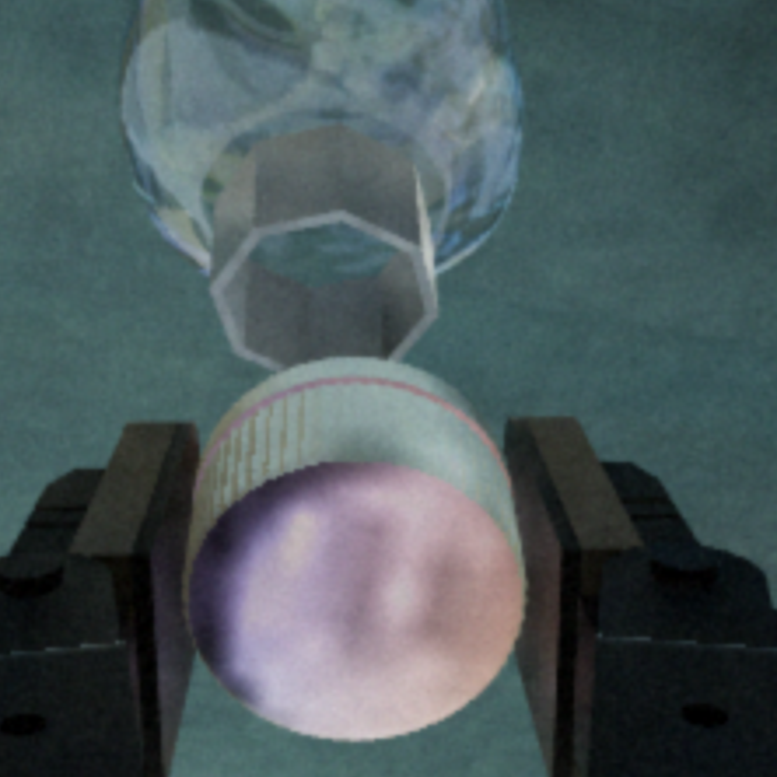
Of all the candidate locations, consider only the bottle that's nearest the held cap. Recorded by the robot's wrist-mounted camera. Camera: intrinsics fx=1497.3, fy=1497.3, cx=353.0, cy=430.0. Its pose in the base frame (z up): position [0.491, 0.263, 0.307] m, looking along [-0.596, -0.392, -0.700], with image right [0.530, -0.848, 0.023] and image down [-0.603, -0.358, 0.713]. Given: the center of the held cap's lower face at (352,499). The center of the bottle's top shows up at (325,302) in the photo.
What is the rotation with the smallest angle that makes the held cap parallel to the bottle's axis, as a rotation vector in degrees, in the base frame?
[10, -15, 0]

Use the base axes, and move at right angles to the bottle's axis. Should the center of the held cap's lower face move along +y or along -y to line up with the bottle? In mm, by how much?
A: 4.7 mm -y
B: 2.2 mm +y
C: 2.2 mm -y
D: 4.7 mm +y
B

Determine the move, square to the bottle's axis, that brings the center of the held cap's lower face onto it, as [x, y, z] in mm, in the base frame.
[-1.3, 2.2, 0.0]

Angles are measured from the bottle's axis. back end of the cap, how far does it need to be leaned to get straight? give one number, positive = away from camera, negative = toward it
+18.2°

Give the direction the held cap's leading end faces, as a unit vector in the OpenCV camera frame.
[-0.01, -0.46, 0.89]

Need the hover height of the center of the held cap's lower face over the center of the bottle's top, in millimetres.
30.8

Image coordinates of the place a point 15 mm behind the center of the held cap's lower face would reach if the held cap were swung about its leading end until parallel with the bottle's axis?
(356,616)
